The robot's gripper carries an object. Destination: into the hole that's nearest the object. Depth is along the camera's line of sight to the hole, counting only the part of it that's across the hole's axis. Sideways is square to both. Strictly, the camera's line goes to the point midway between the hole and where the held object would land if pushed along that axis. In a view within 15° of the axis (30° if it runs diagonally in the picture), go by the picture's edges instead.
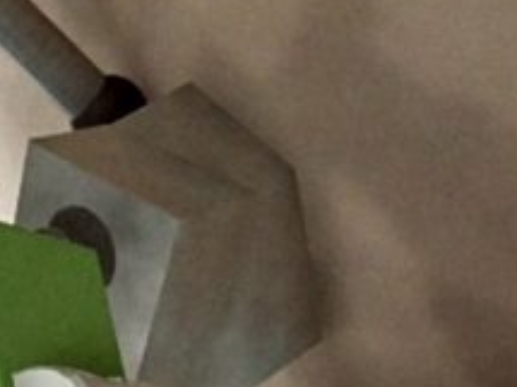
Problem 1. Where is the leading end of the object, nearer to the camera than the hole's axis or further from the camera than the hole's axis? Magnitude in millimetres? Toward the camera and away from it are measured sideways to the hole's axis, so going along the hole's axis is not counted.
nearer, 2.8 mm
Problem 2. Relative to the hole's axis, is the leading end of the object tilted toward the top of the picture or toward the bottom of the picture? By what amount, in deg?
down, 0.2°
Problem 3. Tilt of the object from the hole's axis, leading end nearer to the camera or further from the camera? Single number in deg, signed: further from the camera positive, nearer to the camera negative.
9.2
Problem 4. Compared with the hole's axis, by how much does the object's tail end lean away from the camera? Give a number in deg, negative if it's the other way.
-9.2
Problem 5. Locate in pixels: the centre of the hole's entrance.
(79, 251)
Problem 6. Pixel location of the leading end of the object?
(83, 250)
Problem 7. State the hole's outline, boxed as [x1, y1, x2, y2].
[46, 205, 116, 296]
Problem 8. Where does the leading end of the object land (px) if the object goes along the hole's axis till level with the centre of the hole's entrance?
(89, 247)
